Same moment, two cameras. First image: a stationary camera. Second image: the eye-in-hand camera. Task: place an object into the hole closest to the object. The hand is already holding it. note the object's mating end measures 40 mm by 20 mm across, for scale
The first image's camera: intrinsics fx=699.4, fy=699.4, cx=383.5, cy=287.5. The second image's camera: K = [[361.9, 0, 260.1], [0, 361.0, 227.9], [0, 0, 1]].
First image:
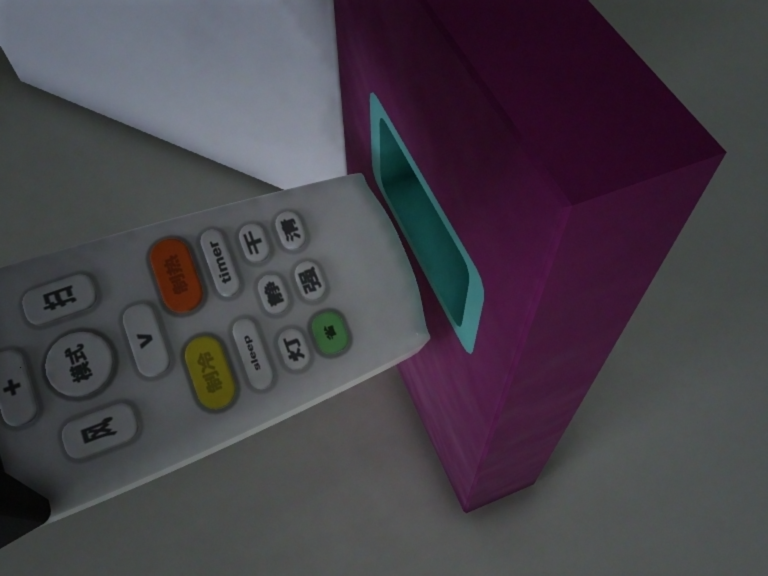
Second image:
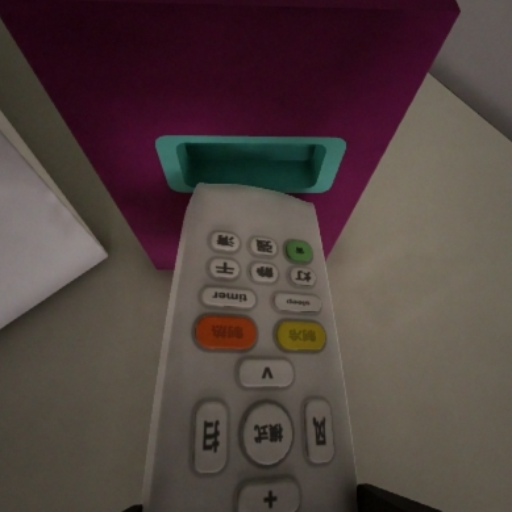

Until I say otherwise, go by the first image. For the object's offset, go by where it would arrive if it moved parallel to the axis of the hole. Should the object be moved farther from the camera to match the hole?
No

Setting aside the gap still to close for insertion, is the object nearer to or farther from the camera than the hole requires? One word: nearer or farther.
farther

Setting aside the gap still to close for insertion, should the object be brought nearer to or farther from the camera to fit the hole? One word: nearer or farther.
nearer

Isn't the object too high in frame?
No
